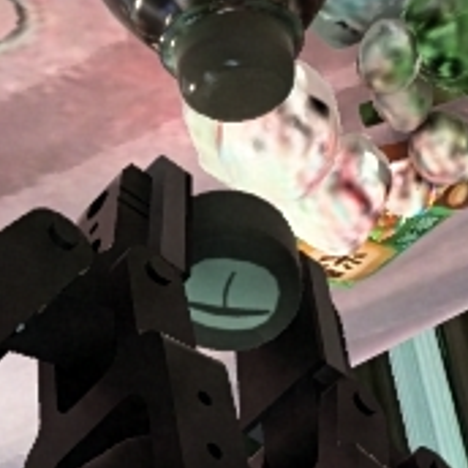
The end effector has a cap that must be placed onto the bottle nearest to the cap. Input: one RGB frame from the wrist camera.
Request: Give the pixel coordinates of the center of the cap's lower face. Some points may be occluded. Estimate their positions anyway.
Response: (225, 248)

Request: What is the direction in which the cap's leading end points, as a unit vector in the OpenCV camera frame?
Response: [-0.08, -0.50, 0.86]

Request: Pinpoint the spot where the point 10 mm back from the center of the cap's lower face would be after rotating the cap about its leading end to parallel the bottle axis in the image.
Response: (231, 293)

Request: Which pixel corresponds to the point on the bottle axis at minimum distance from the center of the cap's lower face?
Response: (263, 239)

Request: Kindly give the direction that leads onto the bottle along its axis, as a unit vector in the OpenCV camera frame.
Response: [-0.15, -0.83, 0.54]

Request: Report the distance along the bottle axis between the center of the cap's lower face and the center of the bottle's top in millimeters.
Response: 35.2 mm

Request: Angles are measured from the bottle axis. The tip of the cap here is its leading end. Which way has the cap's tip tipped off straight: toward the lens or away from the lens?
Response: Away from the lens, by 27°.

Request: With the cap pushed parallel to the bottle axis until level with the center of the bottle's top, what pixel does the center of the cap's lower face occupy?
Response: (205, 106)

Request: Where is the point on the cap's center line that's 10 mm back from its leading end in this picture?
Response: (226, 278)

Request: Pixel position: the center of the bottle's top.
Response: (240, 98)

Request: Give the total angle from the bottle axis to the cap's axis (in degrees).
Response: 27
